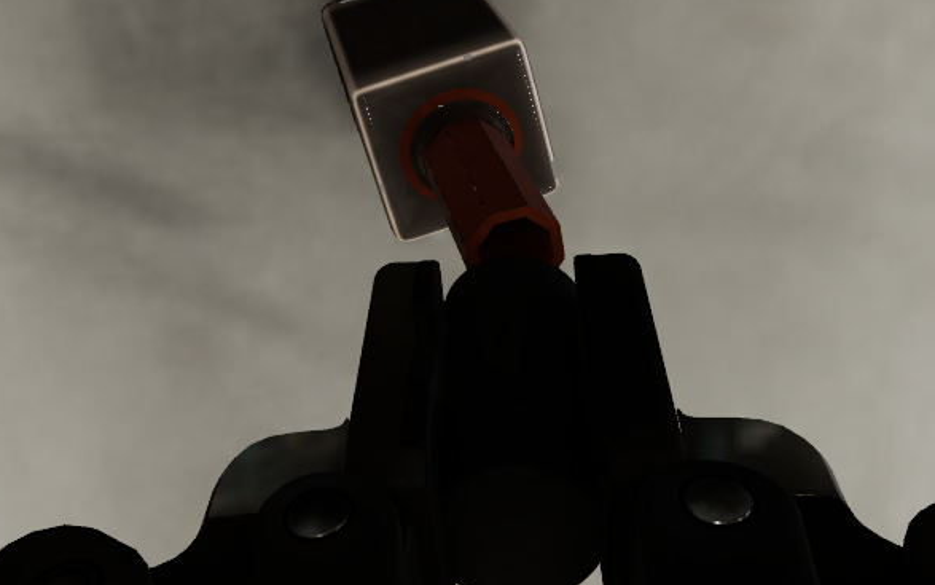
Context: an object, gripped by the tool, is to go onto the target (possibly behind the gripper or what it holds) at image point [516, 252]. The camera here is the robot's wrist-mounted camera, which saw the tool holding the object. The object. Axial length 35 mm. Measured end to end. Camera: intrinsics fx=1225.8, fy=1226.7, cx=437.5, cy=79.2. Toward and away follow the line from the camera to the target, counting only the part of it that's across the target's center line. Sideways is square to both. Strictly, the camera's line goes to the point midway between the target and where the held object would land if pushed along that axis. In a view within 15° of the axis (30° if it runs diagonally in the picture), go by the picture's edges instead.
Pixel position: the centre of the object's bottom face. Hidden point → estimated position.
[514, 315]
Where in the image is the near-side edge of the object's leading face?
[486, 258]
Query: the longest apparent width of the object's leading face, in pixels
144
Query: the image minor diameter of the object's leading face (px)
119
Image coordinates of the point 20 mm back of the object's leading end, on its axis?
[515, 429]
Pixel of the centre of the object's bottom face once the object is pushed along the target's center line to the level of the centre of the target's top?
[501, 286]
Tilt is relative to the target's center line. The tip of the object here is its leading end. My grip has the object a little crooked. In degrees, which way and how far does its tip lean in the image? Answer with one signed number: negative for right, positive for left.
-14.1°
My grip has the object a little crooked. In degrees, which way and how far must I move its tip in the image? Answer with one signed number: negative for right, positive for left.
14.1°
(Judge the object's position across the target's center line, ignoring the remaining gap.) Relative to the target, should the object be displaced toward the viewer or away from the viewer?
Toward the viewer
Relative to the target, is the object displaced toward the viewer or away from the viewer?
Away from the viewer
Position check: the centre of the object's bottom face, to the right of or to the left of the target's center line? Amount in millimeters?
3.5 mm left
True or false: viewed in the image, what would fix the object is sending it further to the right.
True
